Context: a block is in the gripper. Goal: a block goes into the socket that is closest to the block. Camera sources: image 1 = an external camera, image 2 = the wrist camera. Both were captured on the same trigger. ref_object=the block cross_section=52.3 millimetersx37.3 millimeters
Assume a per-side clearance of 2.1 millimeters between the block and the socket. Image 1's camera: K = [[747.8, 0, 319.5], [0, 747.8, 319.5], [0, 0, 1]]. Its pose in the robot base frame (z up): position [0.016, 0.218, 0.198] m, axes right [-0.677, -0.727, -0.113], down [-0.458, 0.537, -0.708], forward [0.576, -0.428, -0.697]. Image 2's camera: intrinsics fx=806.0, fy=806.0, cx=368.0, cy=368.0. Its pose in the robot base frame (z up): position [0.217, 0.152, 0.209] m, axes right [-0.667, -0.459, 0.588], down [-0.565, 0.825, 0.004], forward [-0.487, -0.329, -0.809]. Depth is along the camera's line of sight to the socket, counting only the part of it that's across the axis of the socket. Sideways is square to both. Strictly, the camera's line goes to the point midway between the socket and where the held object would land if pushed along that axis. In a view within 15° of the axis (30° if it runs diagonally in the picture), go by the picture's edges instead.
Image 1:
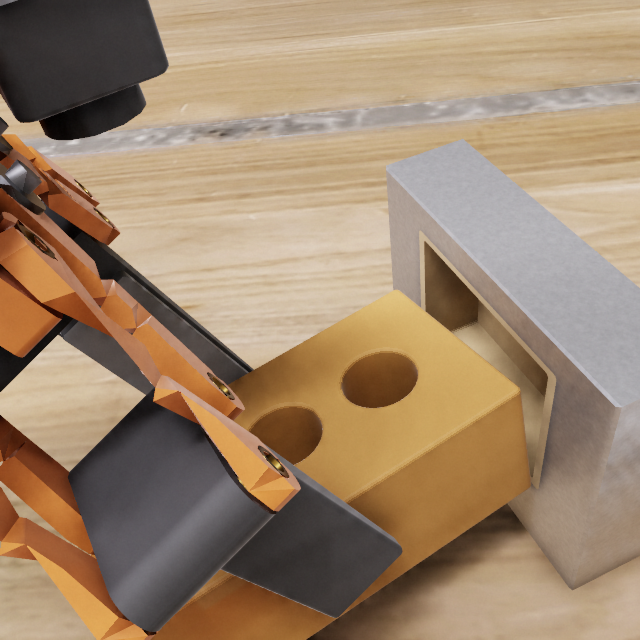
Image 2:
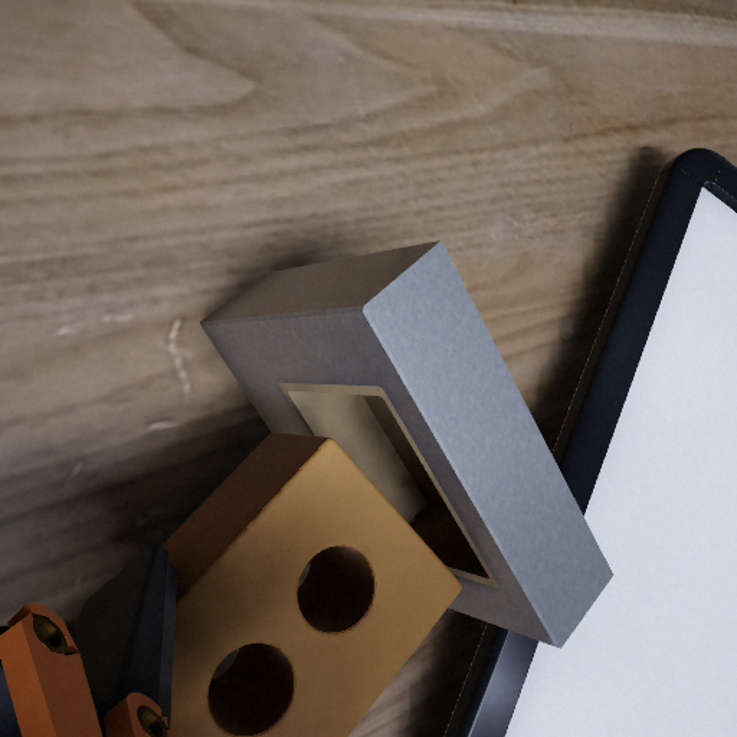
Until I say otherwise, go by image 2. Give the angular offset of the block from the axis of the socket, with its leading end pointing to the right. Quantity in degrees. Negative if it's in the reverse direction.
-3
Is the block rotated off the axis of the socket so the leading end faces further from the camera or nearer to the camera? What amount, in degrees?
7° nearer
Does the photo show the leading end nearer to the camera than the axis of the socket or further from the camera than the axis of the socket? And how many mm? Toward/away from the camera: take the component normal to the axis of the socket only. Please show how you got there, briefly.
Image 2: leading end at [364, 504], socket at [385, 482]
Image 1: leading end at [462, 382], socket at [477, 356]
Let g be the gap along the axis, d the offset away from image 2's camera, and s the offset to the right in image 2
s ≈ 0.4 mm
In image 2 it looks 7.7 mm out along the axis: 0.92 g + 0.4 d = 7.7
In image 1 it looks 5.0 mm across the axis (down is positive): 0.93 d + 0.38 s = 5.0
Solving: g = 6.1 mm, d = 5.2 mm
Final answer: 5.2 mm further
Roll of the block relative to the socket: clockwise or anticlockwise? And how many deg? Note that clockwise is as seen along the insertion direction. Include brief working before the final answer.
Across its leading end, its midline runs from [299, 431] to [425, 572]
Matched to the socket, that would run from [305, 432] to [418, 569]
So it's rolled about 7° anticlockwise
Final answer: 7° anticlockwise
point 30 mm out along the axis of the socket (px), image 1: [377, 398]
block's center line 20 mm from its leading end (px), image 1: [401, 420]
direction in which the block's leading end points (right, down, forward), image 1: [0.85, -0.48, 0.23]
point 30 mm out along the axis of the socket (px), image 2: [303, 565]
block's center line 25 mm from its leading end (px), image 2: [299, 580]
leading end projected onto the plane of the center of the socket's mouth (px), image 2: [380, 488]
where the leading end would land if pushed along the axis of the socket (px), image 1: [482, 374]
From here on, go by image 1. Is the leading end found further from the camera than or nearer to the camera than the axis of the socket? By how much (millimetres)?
1.7 mm further
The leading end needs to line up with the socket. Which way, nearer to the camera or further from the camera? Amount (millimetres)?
1.7 mm nearer
